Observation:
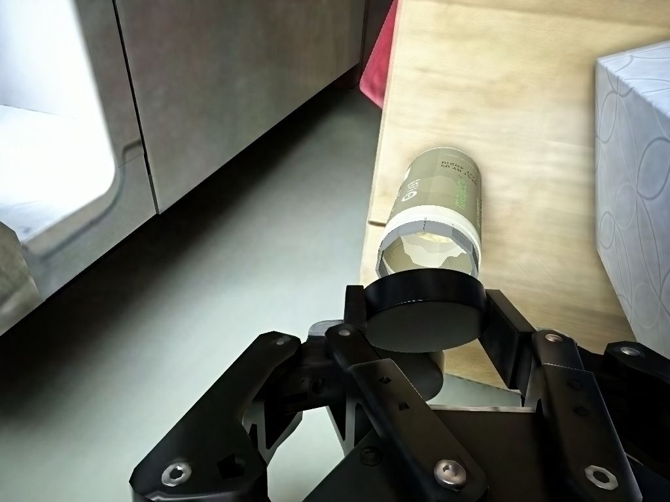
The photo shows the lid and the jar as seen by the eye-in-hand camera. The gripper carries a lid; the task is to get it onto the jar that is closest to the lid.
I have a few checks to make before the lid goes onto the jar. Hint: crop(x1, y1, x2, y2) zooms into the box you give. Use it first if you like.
crop(320, 180, 570, 430)
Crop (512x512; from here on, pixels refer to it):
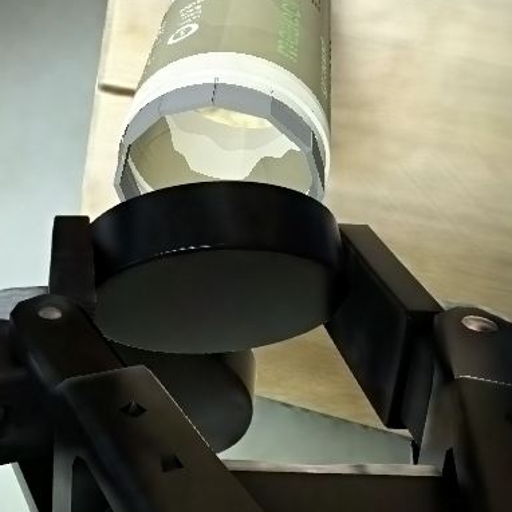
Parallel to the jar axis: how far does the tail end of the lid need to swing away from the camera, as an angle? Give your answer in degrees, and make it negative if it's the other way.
-21
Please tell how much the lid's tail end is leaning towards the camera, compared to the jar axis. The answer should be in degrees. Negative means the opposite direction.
-21
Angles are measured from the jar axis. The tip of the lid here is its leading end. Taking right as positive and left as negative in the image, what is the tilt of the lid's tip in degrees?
-15°
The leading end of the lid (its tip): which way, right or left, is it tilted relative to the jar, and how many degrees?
Left, 15°
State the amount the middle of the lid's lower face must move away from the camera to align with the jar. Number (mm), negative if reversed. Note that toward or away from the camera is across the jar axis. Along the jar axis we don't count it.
-0.5
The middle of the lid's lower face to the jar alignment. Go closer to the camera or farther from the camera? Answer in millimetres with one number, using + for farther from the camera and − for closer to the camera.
-0.5
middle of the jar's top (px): (214, 189)
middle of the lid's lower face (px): (204, 246)
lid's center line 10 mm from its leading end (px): (210, 293)
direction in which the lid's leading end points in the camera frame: [0.01, -0.82, 0.57]
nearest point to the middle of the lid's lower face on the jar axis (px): (204, 244)
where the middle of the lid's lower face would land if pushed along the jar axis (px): (214, 191)
